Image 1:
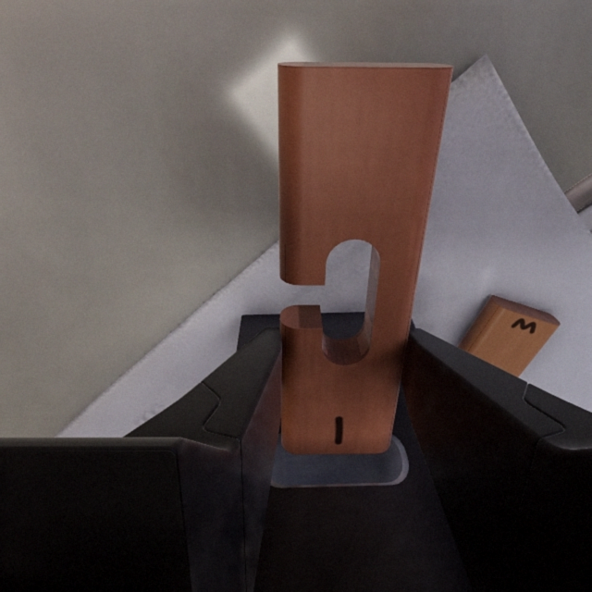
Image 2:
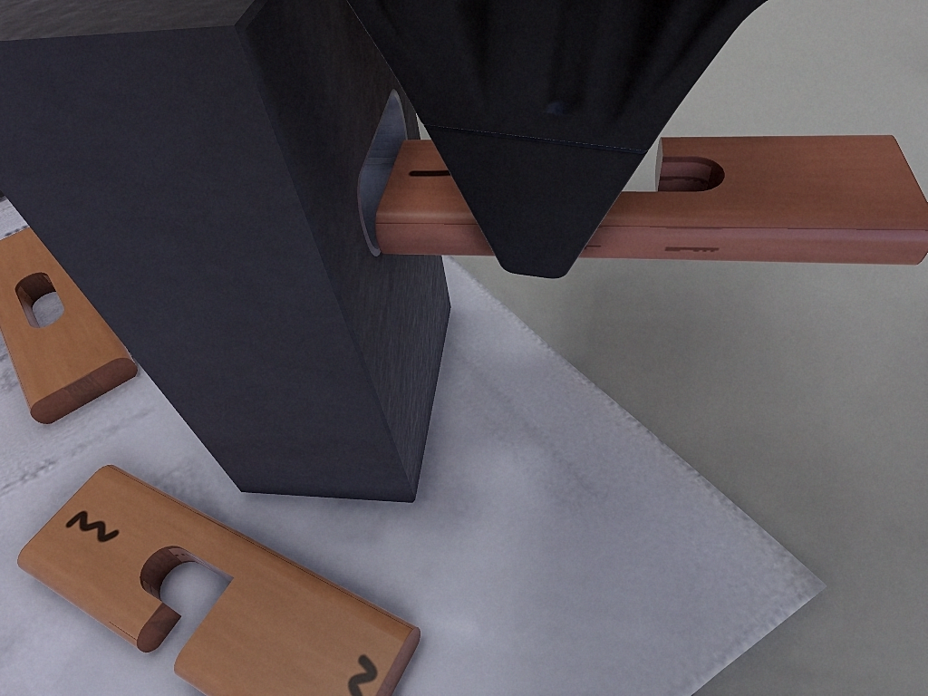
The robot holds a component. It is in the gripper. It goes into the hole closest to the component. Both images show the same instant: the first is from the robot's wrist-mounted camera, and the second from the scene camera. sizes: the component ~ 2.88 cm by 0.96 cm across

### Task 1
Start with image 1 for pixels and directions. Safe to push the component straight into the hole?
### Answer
Not yet. Move the component 5 mm toward the camera. Then slide it straight in.
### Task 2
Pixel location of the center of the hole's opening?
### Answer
(333, 457)
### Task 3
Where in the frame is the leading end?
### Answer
(335, 439)
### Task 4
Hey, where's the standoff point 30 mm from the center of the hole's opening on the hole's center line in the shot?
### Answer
(336, 367)
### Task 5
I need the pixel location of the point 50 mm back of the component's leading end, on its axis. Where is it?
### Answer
(348, 273)
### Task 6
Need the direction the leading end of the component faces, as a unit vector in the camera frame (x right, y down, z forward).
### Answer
[-0.01, 0.86, 0.51]
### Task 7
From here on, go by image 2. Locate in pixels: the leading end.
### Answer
(395, 194)
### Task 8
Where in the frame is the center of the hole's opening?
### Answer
(386, 169)
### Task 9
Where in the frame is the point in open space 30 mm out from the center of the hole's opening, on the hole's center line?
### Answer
(545, 165)
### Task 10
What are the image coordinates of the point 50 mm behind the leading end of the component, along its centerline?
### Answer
(661, 195)
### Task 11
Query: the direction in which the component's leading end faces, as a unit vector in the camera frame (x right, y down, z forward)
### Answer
[-0.98, -0.05, 0.18]
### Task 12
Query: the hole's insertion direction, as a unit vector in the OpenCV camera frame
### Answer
[-0.99, -0.02, 0.16]
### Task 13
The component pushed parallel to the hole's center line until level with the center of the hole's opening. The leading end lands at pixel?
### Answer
(390, 194)
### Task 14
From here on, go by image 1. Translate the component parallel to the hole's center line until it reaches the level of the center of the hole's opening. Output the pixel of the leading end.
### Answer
(335, 441)
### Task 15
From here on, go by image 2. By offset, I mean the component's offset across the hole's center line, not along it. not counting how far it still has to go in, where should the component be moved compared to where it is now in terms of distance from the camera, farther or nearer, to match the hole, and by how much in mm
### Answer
nearer, 2 mm
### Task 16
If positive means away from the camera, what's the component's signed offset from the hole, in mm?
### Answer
+2 mm
